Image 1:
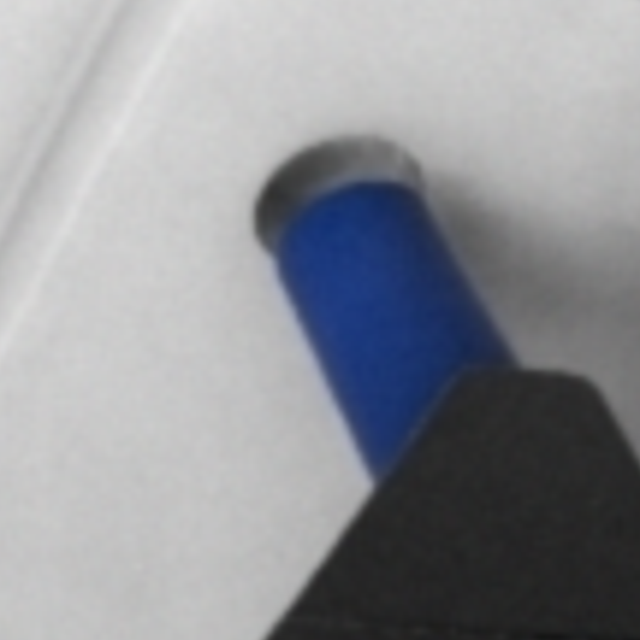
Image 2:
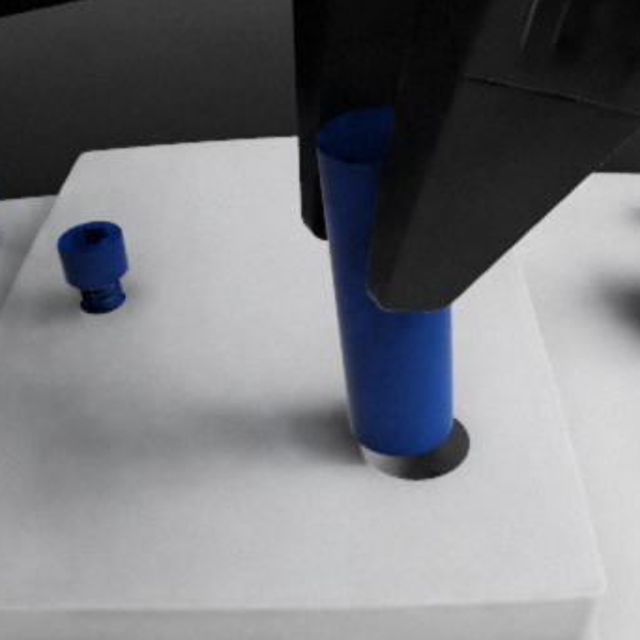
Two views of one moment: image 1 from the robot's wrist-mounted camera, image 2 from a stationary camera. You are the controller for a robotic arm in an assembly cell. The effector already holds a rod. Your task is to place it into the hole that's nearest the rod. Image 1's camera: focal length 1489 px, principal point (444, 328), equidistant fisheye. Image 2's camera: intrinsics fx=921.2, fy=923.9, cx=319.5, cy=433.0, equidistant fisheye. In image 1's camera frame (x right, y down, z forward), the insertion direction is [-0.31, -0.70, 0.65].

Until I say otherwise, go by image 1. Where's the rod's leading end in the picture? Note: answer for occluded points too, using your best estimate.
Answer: (354, 242)
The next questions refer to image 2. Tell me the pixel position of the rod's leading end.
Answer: (401, 421)
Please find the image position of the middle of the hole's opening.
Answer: (415, 440)
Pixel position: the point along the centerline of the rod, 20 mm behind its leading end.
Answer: (394, 318)
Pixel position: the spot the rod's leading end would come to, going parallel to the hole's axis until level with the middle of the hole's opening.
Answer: (401, 432)
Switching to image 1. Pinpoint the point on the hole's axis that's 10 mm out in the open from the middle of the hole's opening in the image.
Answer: (369, 277)
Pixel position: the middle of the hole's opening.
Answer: (341, 207)
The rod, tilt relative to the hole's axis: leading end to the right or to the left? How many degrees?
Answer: Left, 4°
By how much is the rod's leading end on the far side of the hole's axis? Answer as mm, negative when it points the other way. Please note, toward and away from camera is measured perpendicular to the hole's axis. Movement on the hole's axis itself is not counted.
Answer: 2.8
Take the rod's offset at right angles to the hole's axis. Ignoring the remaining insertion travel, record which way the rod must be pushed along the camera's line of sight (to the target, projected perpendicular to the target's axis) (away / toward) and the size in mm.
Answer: Toward, 2.8 mm
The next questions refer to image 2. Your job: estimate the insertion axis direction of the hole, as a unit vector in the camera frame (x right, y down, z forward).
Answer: [0.05, 0.74, 0.67]
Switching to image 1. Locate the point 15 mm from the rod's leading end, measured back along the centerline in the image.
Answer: (409, 349)
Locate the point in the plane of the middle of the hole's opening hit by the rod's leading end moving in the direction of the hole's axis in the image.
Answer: (347, 227)
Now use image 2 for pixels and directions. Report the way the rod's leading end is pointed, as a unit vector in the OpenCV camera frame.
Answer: [0.11, 0.71, 0.69]
